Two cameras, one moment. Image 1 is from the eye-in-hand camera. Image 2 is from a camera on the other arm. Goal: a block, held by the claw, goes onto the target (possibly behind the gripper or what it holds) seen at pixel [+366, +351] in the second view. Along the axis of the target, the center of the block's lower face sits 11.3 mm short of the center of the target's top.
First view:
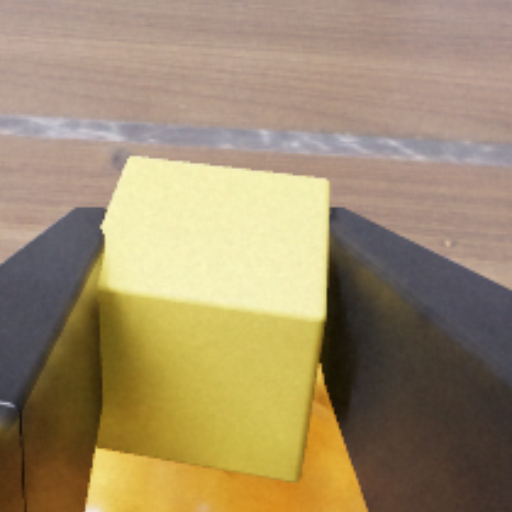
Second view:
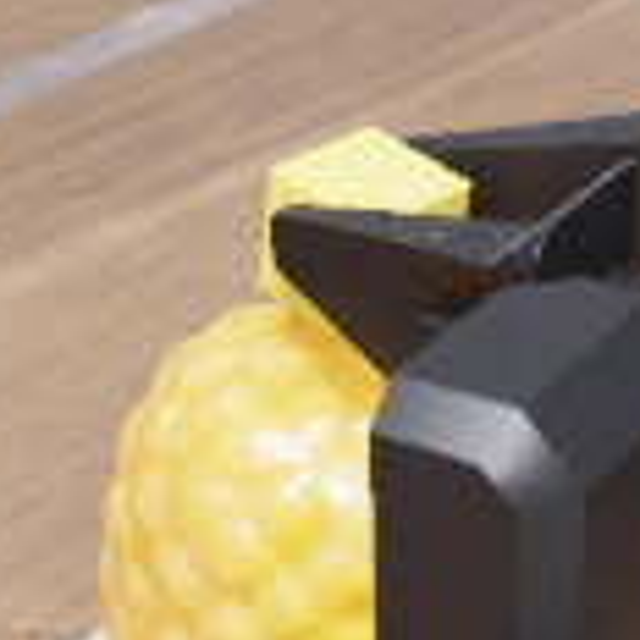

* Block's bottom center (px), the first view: [204, 385]
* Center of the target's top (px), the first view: [214, 468]
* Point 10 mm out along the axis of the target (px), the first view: [217, 412]
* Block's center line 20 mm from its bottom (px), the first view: [212, 258]
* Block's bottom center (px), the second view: [353, 296]
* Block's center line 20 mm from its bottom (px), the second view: [367, 198]
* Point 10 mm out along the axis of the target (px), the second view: [371, 305]
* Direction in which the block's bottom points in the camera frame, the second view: [-0.01, 0.74, 0.68]
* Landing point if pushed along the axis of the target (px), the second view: [347, 348]
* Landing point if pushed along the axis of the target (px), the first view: [201, 449]
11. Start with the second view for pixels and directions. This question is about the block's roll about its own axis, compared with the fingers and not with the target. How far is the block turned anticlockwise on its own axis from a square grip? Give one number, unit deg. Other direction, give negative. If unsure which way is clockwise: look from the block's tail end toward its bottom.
-12
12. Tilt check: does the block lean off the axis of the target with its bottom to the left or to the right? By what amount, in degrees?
Left, 1 degree
